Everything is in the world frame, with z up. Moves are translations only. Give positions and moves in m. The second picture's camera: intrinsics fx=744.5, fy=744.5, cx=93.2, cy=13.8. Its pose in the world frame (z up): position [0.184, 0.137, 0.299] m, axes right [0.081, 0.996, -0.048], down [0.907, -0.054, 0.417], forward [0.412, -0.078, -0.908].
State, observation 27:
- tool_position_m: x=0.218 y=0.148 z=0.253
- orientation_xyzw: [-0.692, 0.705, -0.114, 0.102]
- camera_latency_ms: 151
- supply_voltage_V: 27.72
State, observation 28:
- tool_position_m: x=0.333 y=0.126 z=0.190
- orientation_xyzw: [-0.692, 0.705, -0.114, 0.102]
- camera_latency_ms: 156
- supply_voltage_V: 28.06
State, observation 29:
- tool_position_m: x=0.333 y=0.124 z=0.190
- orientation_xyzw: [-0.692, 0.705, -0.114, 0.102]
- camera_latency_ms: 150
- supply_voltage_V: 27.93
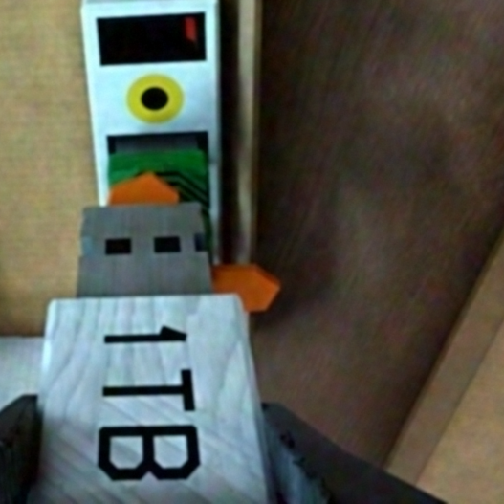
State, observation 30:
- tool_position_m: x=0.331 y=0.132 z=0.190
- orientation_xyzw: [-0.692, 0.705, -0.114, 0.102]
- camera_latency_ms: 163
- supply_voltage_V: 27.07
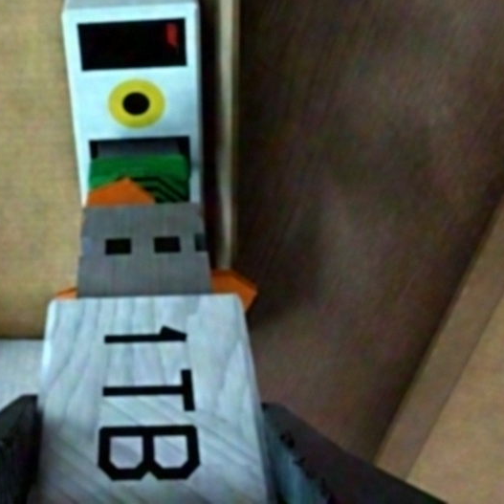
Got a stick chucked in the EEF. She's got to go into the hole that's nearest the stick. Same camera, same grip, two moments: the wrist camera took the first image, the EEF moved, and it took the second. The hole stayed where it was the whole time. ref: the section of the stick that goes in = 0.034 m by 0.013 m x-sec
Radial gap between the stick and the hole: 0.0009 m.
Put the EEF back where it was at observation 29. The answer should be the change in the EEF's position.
x=0.002 y=-0.008 z=0.000
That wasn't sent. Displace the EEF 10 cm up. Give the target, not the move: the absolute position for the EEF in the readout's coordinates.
x=0.331 y=0.132 z=0.290
